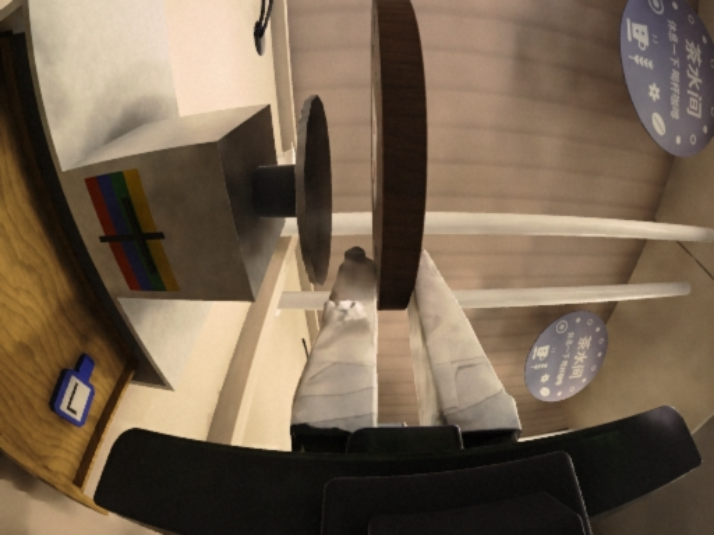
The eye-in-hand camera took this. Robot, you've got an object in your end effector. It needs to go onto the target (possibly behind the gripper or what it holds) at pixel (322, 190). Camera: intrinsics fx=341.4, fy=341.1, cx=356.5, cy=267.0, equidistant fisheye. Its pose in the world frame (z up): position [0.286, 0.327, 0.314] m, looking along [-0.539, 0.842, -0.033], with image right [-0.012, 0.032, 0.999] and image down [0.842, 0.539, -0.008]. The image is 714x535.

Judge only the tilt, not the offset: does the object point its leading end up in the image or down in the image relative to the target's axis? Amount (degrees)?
up, 0.1°

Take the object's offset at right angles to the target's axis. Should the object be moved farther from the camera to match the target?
No

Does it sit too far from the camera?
Yes.

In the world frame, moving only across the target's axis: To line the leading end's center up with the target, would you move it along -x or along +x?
+x

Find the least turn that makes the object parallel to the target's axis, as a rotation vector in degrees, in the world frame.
[0, 0, 0]

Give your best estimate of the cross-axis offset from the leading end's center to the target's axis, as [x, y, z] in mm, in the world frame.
[20.5, 3.7, 0.0]

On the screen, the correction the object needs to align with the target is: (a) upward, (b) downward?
(b) downward

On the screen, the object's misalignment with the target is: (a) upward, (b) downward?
(a) upward

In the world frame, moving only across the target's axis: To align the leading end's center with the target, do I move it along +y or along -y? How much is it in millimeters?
+y, 3.7 mm

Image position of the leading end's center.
(374, 151)

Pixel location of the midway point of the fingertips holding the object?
(388, 258)

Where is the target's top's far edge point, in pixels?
(331, 185)

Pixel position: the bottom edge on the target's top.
(325, 281)

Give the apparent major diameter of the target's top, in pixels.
192 px

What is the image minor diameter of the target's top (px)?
27 px

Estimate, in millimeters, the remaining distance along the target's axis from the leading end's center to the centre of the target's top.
21.4 mm

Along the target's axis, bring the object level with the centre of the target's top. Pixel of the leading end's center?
(325, 152)
